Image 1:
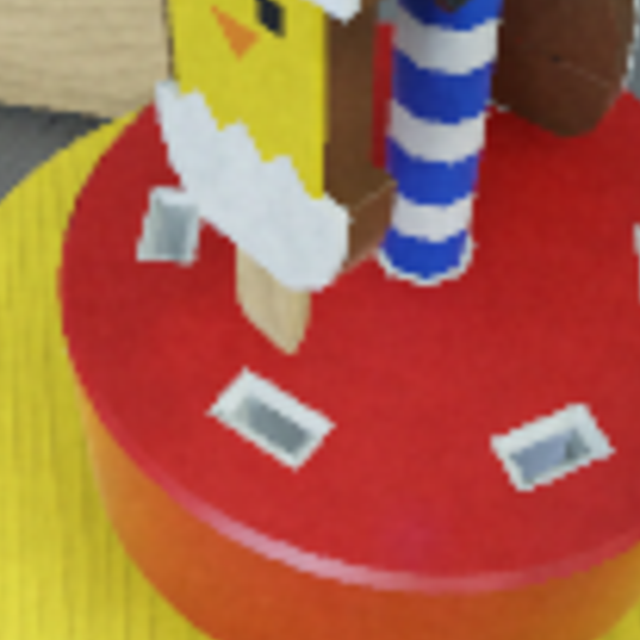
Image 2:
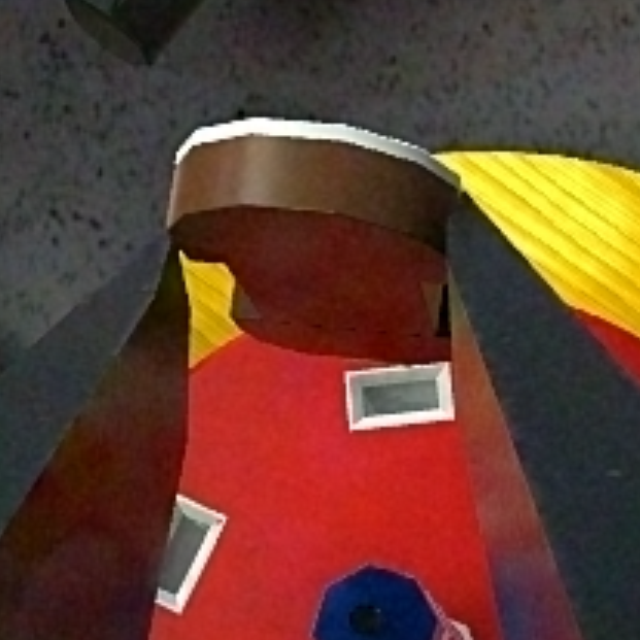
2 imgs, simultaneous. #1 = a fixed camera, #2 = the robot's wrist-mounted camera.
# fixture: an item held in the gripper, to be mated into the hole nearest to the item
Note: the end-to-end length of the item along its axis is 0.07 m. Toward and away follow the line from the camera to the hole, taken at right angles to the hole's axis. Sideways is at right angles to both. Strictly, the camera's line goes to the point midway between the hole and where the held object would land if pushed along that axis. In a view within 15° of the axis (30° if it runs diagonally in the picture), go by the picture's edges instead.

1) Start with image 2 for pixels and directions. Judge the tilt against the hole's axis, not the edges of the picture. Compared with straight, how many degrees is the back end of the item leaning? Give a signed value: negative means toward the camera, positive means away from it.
-1.7°
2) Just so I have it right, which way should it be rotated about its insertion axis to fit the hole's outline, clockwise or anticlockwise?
Anticlockwise
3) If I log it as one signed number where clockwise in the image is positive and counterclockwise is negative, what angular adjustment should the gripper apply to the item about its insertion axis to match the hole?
-12.3°
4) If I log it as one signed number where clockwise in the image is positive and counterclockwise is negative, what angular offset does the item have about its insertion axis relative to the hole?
12.3°
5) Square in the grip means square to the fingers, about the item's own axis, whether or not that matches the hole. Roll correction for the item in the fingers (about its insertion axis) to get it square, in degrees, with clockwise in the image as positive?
-10.4°
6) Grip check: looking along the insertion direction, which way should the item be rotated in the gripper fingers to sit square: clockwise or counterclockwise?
Counterclockwise
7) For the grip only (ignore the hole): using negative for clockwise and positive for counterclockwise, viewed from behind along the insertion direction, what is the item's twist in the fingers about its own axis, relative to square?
-10.4°
